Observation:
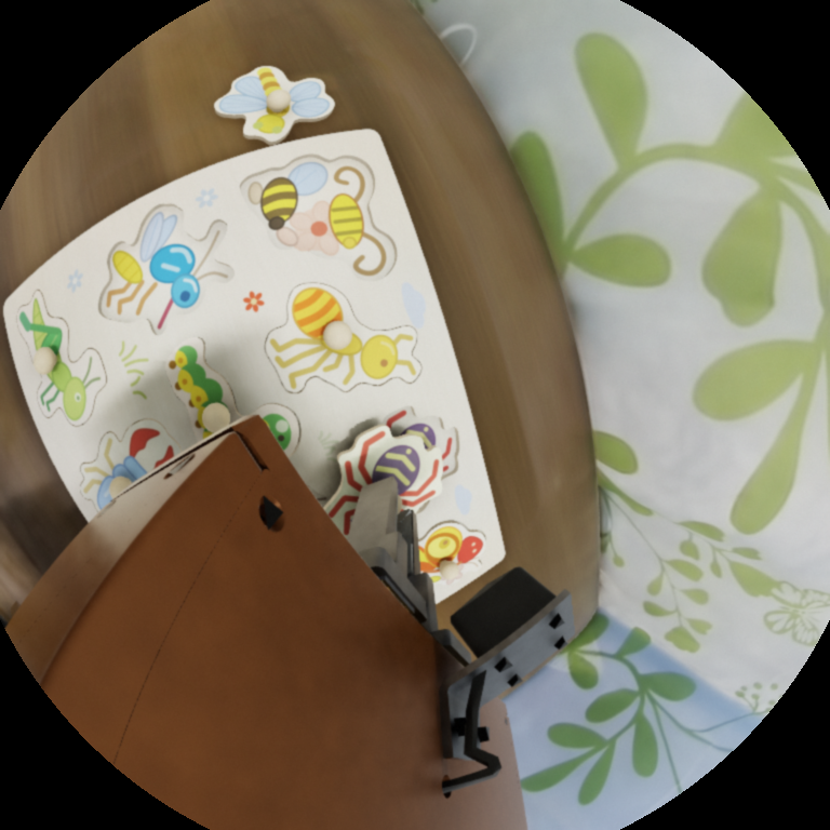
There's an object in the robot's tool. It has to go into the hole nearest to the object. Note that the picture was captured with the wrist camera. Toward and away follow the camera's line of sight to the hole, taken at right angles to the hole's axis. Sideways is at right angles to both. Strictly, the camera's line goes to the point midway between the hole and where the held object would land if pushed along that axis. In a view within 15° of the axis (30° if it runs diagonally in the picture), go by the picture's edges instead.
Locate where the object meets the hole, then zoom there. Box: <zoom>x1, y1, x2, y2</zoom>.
<zoom>230, 320, 530, 620</zoom>
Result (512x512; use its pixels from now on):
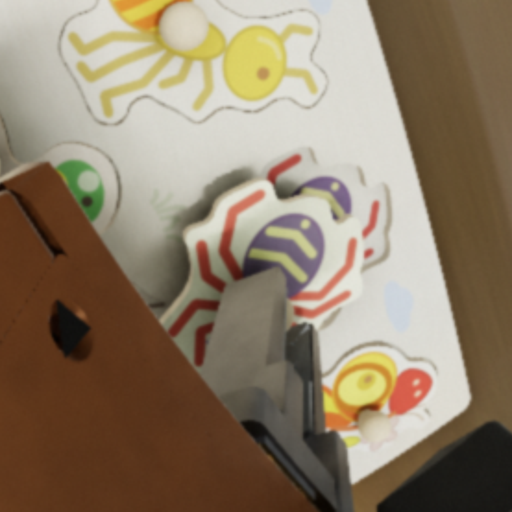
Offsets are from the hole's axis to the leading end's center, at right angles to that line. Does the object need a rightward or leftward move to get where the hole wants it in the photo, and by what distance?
Rightward, 16.5 mm
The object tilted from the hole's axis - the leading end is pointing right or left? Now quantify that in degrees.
left, 1°
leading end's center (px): (266, 286)
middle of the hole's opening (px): (307, 250)
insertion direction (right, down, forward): [-0.42, -0.21, 0.88]
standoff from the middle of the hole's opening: 10.4 mm
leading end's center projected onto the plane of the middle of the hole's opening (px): (254, 272)
